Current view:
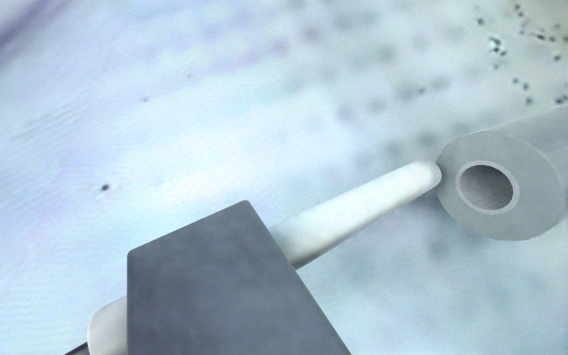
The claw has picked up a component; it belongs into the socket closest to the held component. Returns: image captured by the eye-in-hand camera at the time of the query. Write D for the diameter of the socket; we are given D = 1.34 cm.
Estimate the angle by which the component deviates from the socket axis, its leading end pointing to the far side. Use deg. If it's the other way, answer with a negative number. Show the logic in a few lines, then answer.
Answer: If it were straight, the component would be seen about 42° from end-on
It's seen about 42° from end-on
Its rear end leans 42 - 42 = 0°
Final answer: 0
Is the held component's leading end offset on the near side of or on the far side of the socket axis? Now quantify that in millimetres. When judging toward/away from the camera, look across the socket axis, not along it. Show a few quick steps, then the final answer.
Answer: Leading end at (428, 171), socket at (483, 187)
Gap along the axis ≈ 4.1 mm
Pushed straight in, it lands at (437, 168)
Its miss has a component of 30.9 px to the far side
Scale that way ≈ 3.04 px/mm
Offset = 30.9 / 3.04 = 10.2 mm
Final answer: 10.2 mm to the far side
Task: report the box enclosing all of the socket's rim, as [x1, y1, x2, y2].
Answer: [459, 164, 513, 210]
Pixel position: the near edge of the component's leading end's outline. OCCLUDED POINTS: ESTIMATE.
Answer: (441, 165)
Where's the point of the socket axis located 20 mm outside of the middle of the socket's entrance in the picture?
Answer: (432, 208)
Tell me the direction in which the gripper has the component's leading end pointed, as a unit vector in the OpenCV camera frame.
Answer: [0.87, -0.37, 0.33]
